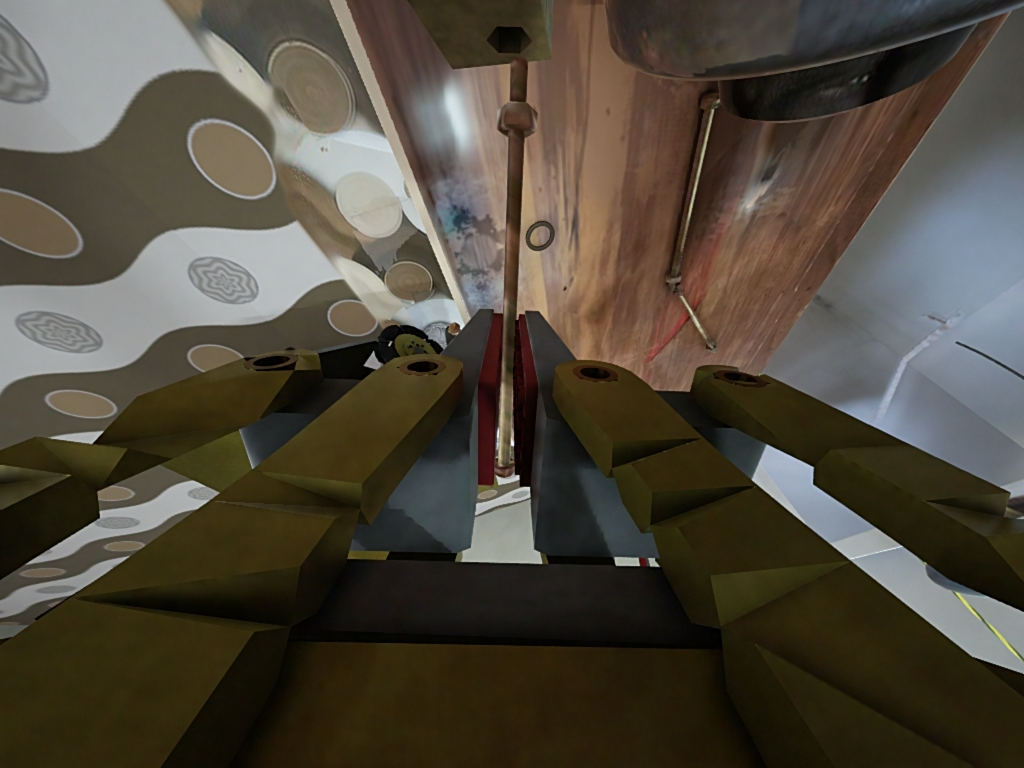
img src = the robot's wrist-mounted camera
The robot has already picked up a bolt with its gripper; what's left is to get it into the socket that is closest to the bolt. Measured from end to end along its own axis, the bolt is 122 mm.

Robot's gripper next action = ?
Move the bolt 2.6 mm left and 0.9 mm farther from the camera. Then push it straight in.
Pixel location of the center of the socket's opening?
(509, 40)
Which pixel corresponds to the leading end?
(519, 62)
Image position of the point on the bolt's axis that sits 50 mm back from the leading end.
(511, 269)
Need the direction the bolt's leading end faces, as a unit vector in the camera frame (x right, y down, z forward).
[0.04, -0.95, -0.32]
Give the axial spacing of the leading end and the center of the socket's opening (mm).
4.7 mm
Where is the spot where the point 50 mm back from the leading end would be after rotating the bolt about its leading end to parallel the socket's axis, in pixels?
(514, 270)
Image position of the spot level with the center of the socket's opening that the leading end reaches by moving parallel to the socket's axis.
(519, 38)
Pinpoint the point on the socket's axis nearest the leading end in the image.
(509, 64)
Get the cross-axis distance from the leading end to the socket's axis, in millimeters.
2.8 mm
